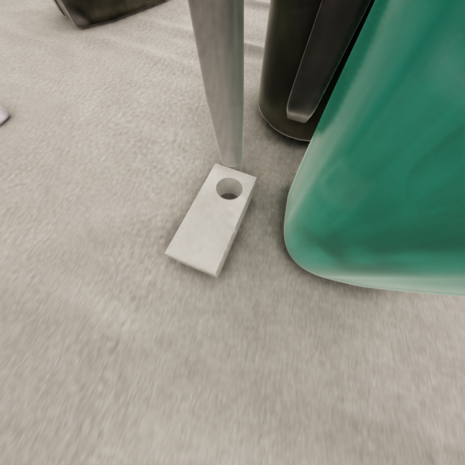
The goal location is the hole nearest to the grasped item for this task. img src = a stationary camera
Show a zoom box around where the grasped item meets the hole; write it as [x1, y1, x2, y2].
[140, 100, 320, 280]
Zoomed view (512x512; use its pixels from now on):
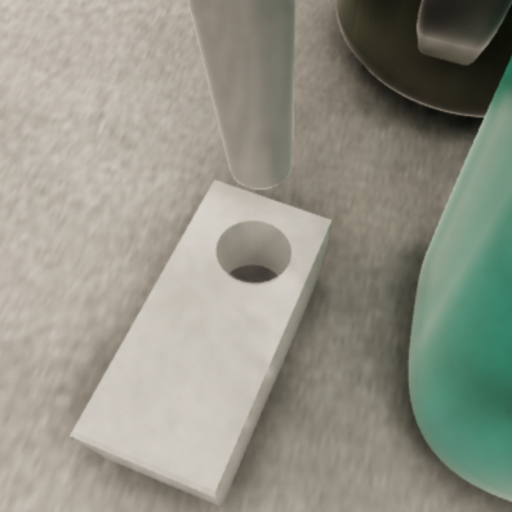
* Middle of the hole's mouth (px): (253, 251)
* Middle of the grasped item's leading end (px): (262, 175)
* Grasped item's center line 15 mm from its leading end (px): (252, 66)
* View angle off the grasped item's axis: 54.7 degrees
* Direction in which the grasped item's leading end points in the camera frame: [0.08, 0.51, 0.86]
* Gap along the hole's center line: 14.6 mm
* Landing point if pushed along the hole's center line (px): (259, 236)
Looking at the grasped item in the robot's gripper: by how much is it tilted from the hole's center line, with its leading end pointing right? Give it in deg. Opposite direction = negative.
+6.5
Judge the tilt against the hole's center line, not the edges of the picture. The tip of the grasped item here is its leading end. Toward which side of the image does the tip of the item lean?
Right
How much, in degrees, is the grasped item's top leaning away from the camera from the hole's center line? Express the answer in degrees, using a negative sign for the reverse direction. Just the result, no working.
+10.4
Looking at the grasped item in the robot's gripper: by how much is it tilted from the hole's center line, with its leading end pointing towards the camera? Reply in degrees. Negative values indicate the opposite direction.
+10.4
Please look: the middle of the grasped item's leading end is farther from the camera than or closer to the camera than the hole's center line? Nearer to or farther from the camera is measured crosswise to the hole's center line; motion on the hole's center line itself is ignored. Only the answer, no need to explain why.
Farther
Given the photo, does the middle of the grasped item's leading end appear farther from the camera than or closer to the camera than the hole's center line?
Farther
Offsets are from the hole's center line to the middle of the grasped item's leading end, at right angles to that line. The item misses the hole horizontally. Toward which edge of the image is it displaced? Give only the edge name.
right
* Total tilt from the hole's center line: 12.2 degrees
